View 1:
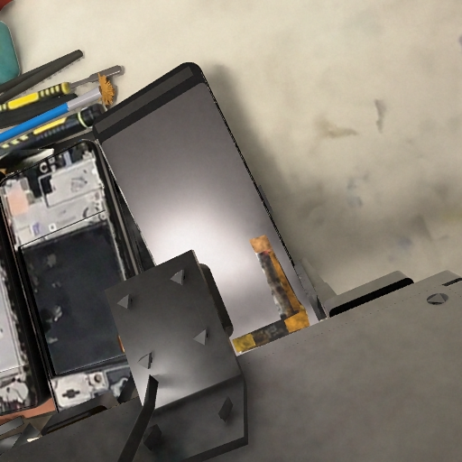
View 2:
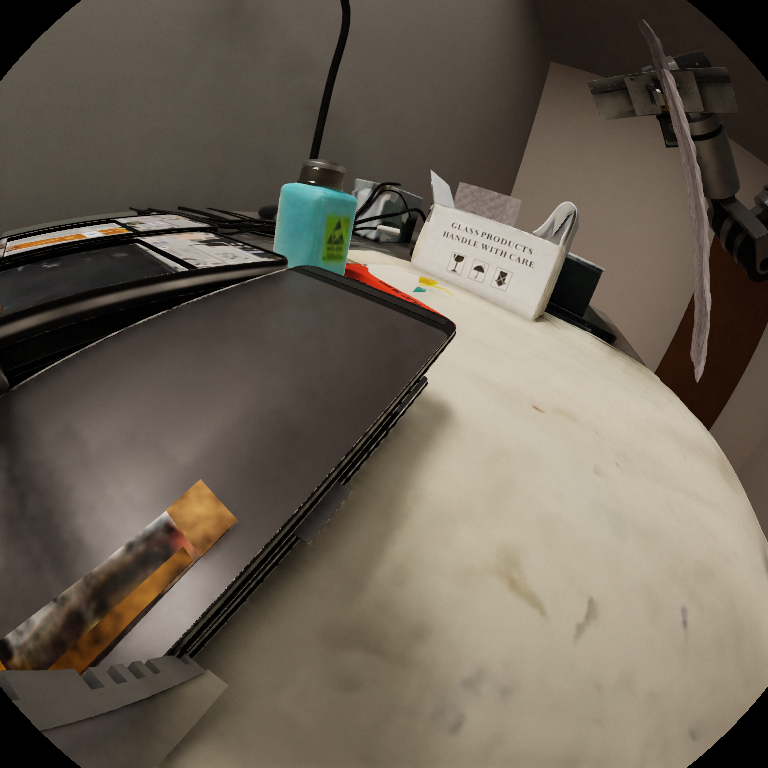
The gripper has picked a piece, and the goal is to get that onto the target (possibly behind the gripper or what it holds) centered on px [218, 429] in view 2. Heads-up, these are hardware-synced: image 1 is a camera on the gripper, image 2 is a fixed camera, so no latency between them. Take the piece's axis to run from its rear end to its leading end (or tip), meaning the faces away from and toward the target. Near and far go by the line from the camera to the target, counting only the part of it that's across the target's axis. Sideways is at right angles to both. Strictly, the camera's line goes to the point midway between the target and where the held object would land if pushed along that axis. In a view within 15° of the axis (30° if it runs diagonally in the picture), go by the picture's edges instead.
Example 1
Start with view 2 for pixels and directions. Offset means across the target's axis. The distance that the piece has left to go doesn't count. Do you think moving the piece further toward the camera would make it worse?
No
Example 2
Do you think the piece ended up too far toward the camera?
No
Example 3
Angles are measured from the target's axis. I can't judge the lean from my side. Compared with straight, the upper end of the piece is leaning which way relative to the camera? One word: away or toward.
toward
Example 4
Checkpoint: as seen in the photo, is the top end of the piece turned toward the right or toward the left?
left
